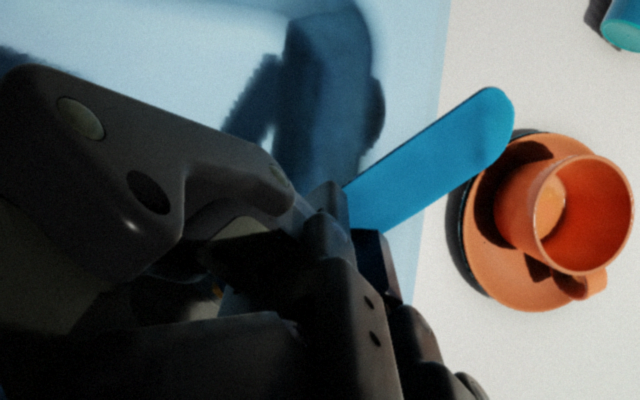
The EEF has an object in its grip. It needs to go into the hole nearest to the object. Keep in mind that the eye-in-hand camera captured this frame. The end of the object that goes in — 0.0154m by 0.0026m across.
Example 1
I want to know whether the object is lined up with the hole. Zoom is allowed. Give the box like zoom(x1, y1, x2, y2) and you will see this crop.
zoom(180, 250, 280, 350)
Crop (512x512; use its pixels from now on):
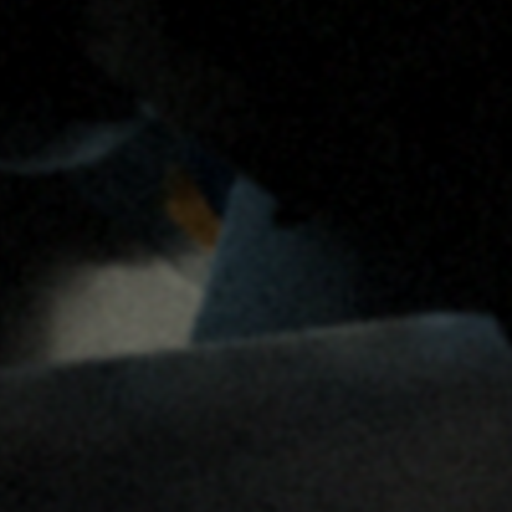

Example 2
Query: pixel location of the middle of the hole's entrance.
[276, 273]

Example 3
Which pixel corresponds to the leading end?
[236, 225]

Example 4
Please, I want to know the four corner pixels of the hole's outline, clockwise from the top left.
[183, 169], [382, 332], [369, 377], [165, 211]

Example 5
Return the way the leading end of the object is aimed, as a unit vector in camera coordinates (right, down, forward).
[-0.74, 0.51, 0.44]

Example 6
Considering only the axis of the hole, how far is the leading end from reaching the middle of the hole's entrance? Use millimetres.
1.7 mm

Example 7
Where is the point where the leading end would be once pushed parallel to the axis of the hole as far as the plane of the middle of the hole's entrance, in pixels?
[220, 239]

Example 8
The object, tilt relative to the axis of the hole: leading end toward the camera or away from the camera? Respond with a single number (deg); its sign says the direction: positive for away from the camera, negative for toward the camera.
+4

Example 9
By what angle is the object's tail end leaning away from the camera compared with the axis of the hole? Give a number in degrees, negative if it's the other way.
-4

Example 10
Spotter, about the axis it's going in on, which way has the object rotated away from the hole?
Clockwise

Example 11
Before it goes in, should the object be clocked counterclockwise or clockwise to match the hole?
counterclockwise

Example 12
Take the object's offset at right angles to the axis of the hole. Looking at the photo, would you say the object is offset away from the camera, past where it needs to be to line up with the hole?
No

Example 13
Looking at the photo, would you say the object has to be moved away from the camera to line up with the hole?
Yes

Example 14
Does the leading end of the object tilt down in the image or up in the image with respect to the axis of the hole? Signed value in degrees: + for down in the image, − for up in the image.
-5

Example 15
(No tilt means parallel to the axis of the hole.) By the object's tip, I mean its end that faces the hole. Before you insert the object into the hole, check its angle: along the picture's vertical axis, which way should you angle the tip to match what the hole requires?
Down
